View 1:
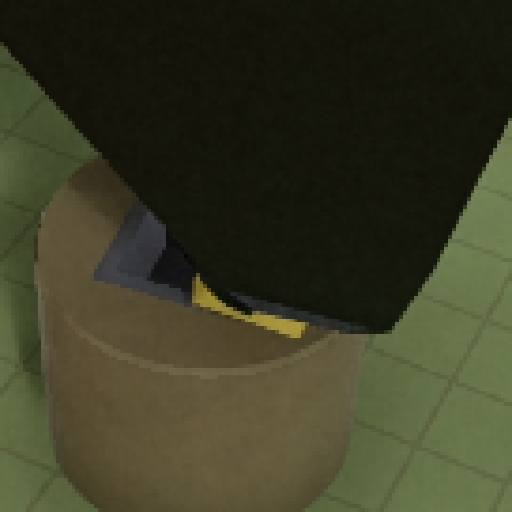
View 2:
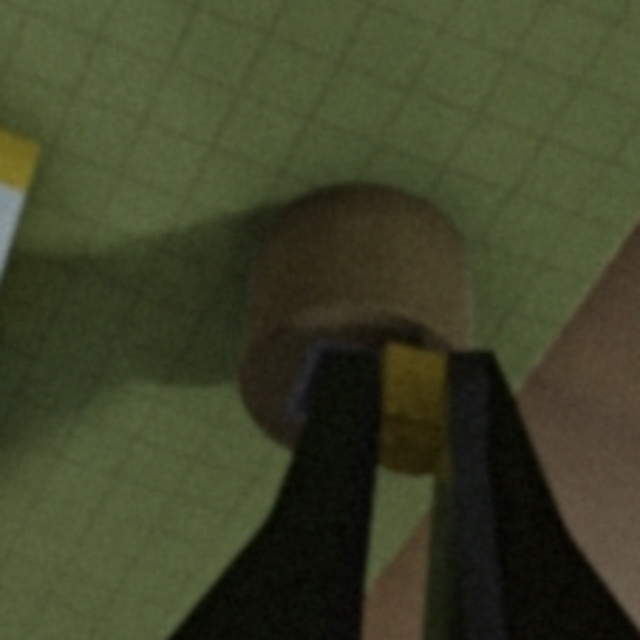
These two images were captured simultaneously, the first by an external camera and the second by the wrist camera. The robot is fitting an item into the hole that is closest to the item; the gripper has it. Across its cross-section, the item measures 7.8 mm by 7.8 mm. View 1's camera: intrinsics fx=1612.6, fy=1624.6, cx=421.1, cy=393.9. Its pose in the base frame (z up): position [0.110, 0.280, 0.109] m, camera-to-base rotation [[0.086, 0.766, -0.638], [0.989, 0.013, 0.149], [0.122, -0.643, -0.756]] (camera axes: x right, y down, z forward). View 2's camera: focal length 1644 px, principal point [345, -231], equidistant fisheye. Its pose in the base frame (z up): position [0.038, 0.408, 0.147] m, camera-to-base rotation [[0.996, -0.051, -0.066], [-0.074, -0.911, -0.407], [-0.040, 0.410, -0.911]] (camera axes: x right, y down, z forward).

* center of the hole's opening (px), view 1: [207, 242]
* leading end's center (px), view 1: [266, 284]
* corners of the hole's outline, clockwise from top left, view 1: [166, 179], [295, 215], [251, 309], [114, 271]
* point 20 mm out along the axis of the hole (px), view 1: [214, 19]
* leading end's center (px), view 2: [411, 376]
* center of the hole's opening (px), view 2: [355, 391]
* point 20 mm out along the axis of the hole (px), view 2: [348, 535]
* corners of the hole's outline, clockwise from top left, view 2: [321, 347], [417, 368], [388, 432], [295, 412]
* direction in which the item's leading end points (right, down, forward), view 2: [0.05, -0.41, 0.91]
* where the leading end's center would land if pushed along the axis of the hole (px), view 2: [412, 362]
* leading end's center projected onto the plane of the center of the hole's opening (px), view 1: [265, 305]
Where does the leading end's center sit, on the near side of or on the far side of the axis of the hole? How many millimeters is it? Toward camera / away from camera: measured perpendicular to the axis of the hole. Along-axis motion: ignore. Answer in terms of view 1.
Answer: 5.9 mm to the near side
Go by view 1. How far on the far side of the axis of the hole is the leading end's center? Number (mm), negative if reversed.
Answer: -5.9
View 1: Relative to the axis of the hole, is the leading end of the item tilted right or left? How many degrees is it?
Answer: 0.2° left
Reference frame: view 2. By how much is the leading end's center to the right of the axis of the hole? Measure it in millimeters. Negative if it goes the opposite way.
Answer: +5.8
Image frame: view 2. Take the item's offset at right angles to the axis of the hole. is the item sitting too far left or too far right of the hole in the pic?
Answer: too far right
